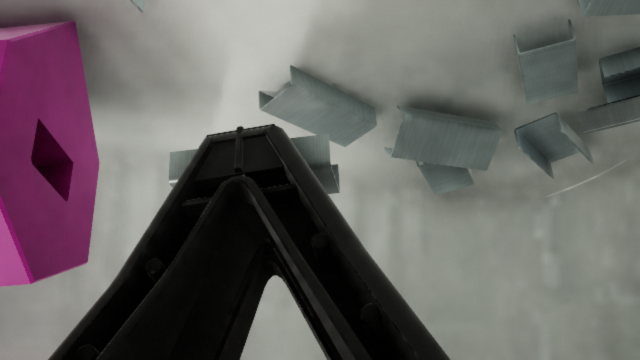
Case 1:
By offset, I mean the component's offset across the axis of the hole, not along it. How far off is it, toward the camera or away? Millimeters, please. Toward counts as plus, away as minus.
+2.4 mm

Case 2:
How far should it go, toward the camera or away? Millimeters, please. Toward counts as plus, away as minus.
-2.4 mm

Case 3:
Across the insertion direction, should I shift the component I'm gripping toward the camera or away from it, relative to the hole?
I should shift it away from the camera.

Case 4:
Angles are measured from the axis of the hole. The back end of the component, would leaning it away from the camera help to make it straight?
Yes

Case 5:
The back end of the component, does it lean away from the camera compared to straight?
No

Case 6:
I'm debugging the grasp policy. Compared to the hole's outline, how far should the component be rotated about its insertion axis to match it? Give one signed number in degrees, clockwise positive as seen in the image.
5°

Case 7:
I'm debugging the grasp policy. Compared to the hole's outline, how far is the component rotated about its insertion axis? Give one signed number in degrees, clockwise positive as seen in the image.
-5°

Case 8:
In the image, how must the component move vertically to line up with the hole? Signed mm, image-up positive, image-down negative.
+5.9 mm

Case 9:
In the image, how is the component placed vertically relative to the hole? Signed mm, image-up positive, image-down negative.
-5.9 mm

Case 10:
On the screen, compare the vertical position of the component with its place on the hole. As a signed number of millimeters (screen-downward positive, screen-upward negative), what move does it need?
-5.9 mm
